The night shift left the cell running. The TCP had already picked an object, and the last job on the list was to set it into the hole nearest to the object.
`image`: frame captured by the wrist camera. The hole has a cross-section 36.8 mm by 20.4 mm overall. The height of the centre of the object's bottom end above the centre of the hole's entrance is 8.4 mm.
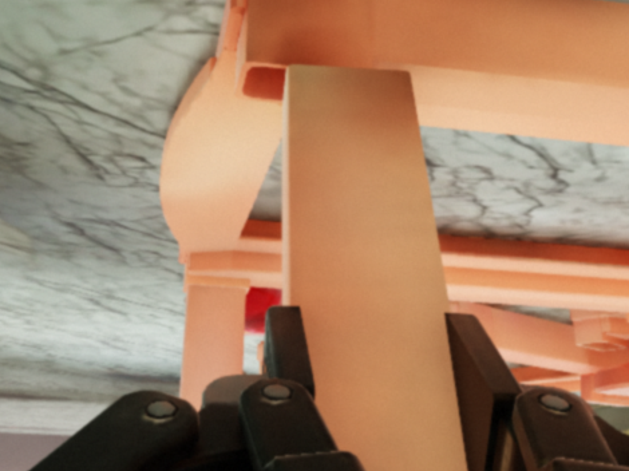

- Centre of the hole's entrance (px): (302, 87)
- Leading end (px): (344, 93)
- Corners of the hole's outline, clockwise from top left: (248, 64), (367, 77), (350, 107), (239, 96)
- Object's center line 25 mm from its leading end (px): (349, 154)
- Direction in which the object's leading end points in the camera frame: [0.02, -0.74, 0.67]
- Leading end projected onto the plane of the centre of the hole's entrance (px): (344, 68)
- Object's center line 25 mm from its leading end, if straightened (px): (345, 171)
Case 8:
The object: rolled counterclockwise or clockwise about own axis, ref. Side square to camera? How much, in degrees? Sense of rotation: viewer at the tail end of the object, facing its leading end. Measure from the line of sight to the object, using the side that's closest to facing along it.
11° clockwise
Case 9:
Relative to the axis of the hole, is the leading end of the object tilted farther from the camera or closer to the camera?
Farther
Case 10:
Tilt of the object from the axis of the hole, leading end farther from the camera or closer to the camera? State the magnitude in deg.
19° farther
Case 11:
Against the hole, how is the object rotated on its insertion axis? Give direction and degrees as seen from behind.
Anticlockwise 6°
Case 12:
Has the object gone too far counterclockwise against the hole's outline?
Yes
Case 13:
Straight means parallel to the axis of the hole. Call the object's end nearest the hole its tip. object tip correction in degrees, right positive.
2
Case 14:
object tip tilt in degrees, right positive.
-2
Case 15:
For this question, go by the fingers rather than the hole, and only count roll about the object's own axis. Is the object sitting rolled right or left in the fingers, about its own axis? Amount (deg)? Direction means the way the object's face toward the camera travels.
0°
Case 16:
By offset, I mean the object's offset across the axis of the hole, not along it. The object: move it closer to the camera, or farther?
Farther
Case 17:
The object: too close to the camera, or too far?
Too close
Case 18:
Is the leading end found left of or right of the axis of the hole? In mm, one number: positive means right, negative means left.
13.0
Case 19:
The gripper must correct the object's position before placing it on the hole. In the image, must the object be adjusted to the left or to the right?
To the left
